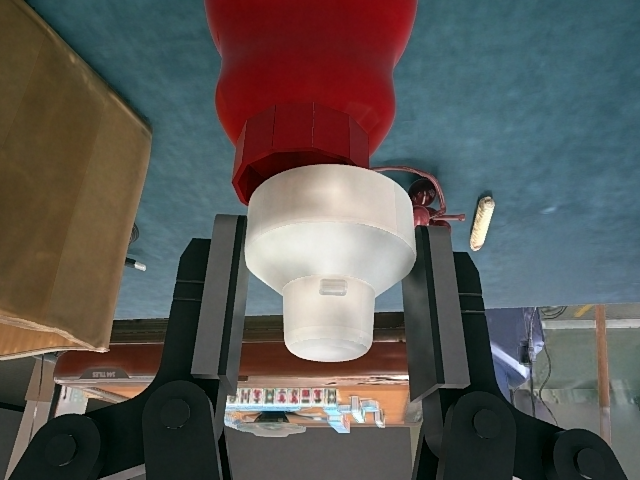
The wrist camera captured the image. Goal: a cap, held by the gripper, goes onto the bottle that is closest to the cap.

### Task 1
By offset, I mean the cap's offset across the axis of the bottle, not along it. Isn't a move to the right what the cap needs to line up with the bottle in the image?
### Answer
No
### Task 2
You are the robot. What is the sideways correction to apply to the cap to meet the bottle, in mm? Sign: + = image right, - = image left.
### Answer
-7.5 mm
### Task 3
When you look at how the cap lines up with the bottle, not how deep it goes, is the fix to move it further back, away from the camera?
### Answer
No
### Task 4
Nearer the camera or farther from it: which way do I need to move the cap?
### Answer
Nearer the camera.
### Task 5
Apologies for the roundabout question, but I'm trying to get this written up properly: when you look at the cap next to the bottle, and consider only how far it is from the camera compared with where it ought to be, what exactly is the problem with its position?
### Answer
It's too far from the camera
